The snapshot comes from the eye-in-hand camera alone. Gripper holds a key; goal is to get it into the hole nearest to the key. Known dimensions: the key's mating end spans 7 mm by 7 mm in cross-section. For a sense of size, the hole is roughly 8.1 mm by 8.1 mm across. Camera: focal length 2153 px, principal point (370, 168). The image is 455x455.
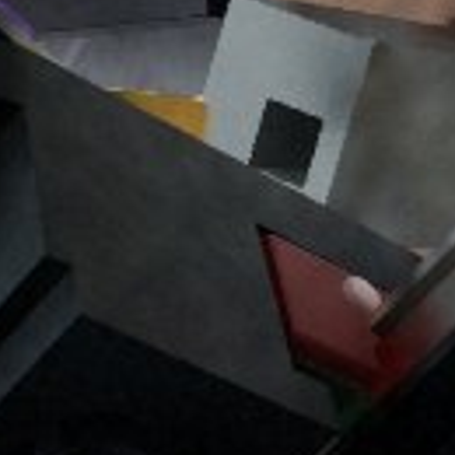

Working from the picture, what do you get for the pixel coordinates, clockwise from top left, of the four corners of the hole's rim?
(267, 97), (324, 119), (303, 189), (247, 166)
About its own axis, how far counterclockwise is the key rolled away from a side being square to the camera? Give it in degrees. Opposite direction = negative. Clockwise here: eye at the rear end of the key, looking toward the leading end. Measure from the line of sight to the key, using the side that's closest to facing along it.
-1.3
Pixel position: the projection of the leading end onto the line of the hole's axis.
(193, 136)
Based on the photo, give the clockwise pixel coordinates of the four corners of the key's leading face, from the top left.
(173, 100), (216, 104), (211, 159), (168, 154)
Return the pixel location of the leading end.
(192, 129)
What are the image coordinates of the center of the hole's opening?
(285, 143)
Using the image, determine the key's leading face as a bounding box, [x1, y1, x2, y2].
[168, 100, 216, 159]
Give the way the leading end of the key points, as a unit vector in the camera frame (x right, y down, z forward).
[0.53, 0.03, 0.85]
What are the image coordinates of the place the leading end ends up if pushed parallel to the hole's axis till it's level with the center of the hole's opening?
(284, 136)
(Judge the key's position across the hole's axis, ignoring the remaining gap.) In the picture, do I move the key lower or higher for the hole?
Move it lower in the picture.
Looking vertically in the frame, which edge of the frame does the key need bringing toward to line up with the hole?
The bottom edge
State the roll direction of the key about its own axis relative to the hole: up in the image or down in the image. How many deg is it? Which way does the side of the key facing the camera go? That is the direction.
13.5 degrees up
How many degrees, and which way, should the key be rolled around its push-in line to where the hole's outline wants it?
13.5° clockwise.
